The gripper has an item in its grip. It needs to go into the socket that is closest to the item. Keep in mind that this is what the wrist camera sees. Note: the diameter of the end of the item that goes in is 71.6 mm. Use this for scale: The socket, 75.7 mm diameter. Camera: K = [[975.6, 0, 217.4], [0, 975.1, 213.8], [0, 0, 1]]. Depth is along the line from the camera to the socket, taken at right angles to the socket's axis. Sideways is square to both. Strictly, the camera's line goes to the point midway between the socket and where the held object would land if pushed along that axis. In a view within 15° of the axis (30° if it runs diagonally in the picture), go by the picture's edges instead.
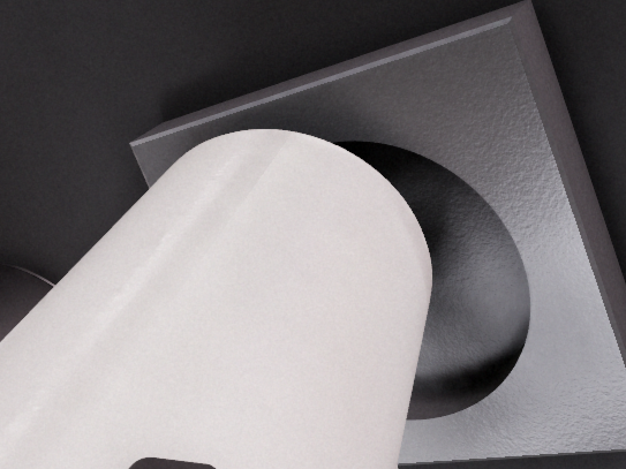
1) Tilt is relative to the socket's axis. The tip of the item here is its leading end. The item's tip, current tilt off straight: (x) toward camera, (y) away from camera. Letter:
x
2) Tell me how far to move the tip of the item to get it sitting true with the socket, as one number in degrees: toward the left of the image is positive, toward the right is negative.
-10°
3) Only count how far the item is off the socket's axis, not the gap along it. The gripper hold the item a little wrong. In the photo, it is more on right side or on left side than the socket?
Left side
